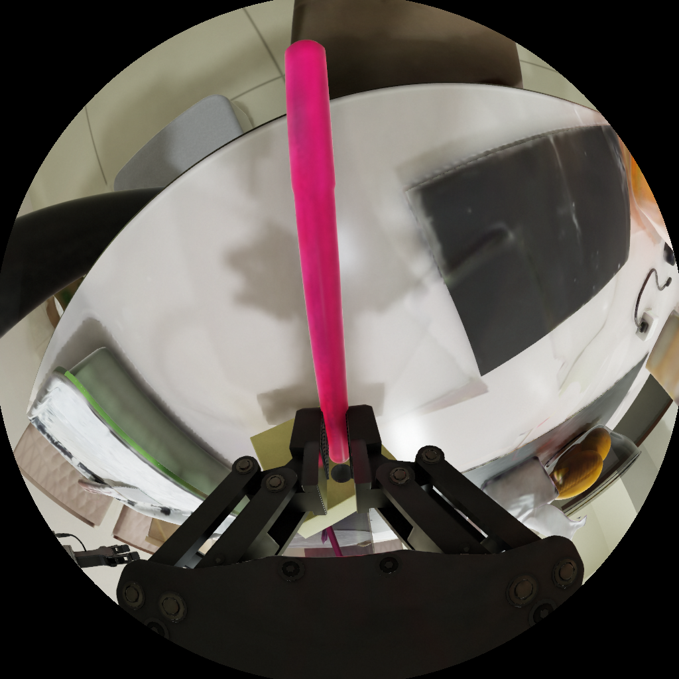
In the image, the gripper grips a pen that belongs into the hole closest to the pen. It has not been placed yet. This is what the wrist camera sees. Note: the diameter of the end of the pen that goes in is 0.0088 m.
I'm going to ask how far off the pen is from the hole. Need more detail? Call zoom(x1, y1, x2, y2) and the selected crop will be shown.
zoom(280, 390, 410, 520)
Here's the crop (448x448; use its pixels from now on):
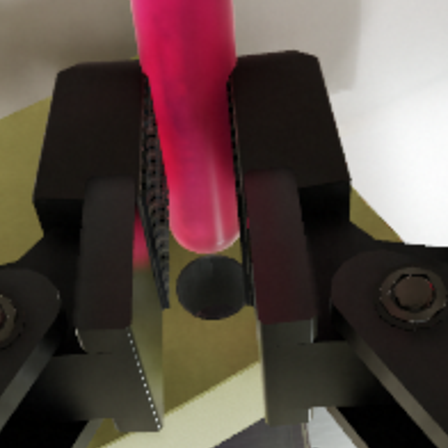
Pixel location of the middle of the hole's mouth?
(213, 286)
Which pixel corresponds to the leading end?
(207, 230)
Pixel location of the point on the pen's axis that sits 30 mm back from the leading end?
(187, 51)
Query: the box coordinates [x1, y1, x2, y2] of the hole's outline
[179, 257, 248, 317]
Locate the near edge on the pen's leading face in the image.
(211, 259)
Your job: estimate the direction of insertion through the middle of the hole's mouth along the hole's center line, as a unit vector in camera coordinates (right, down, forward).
[0.06, 0.83, 0.56]
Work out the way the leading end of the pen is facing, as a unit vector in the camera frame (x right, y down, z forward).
[0.06, 0.88, 0.48]
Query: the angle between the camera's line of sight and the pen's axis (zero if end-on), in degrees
33 degrees
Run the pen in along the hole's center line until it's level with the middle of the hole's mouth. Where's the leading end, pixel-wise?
(218, 310)
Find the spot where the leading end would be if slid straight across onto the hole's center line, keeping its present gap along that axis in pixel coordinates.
(202, 203)
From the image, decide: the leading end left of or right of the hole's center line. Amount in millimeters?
right, 0.2 mm
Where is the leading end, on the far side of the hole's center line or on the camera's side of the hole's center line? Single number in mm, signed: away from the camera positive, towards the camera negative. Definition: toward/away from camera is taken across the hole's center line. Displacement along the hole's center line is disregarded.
-3.9
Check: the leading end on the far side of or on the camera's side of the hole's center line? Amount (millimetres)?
camera's side, 3.9 mm
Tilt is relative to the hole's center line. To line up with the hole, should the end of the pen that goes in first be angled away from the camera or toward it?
away
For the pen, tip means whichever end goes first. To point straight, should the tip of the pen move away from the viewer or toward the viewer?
away
